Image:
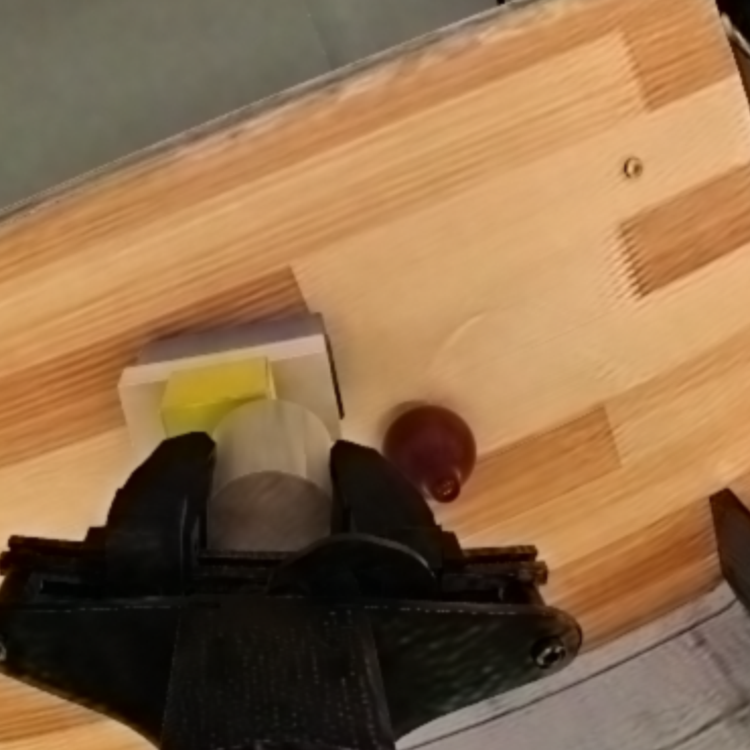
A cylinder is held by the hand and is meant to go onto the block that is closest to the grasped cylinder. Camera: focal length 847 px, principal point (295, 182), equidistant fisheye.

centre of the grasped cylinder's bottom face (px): (270, 449)
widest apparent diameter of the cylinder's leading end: 121 px
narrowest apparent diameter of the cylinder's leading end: 99 px
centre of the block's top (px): (225, 453)

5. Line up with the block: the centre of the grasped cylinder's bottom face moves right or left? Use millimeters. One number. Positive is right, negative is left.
-11
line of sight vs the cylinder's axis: 34 deg
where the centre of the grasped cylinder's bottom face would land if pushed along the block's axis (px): (270, 440)
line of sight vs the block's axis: 25 deg

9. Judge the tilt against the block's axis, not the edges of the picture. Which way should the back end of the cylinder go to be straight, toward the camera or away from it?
Toward the camera, by 10°.

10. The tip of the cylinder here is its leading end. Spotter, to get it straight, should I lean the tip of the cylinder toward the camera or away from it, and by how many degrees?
Away from the camera, 10°
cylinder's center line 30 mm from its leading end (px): (271, 526)

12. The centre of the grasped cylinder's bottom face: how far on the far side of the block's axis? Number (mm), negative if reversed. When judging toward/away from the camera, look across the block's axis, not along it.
-4

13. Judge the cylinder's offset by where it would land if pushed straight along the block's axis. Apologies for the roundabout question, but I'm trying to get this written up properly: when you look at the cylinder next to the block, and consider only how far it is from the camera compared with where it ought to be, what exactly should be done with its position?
Move it farther from the camera
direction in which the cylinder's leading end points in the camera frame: [-0.03, -0.27, 0.96]
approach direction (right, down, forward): [-0.04, -0.11, 0.99]
